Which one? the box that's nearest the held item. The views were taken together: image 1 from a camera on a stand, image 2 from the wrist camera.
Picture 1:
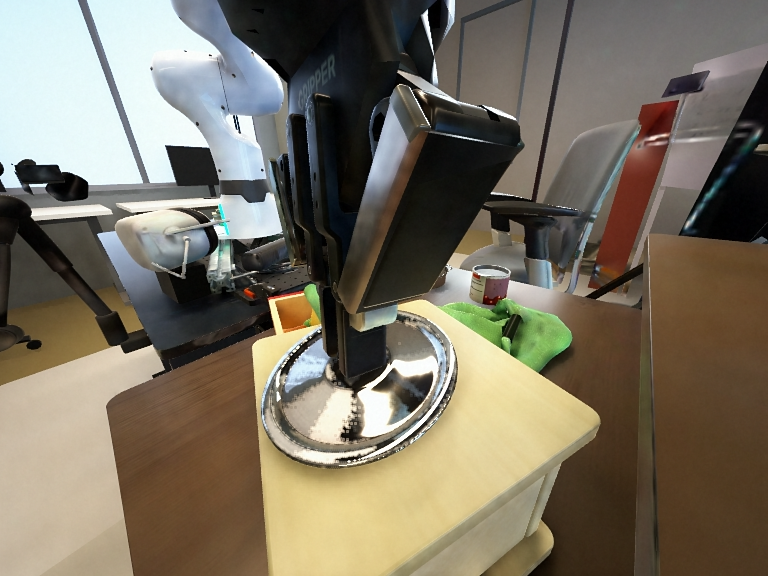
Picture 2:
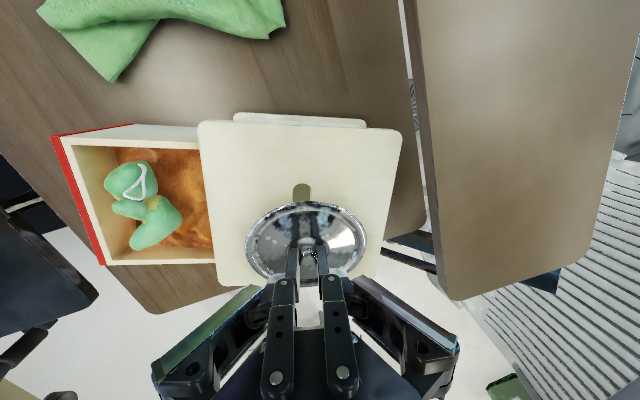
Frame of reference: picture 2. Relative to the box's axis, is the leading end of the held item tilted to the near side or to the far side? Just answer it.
near side
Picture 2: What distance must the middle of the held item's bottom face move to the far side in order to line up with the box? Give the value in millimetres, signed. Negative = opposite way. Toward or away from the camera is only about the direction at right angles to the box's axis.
-22.5
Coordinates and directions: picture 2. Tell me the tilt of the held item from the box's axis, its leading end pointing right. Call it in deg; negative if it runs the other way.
1
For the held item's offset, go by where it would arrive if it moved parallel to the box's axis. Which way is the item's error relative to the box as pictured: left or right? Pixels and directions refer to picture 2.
Right
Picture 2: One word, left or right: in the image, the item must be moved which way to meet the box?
left
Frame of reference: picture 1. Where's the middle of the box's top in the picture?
x=393, y=371
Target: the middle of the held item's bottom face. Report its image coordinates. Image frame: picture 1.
x=359, y=367
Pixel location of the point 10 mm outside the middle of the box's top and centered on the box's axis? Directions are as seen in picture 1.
x=393, y=357
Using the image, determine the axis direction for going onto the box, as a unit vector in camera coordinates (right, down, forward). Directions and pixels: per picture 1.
[0.02, 0.92, 0.39]
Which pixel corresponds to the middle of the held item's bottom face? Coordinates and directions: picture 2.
x=307, y=248
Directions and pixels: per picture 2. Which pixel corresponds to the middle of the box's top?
x=302, y=216
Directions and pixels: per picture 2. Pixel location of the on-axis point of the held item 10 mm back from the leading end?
x=307, y=258
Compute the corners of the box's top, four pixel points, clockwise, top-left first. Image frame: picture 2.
x=193, y=119, x=405, y=130, x=375, y=282, x=218, y=287
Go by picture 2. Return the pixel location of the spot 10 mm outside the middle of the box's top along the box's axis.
x=303, y=222
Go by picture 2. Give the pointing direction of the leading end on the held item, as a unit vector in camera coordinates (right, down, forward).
[-0.10, -0.58, 0.81]
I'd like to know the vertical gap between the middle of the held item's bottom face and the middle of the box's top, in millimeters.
14.5 mm
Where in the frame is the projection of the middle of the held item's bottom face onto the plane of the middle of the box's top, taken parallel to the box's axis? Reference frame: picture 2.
x=306, y=239
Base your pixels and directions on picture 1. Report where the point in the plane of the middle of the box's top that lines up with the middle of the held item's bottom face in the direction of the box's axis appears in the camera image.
x=360, y=388
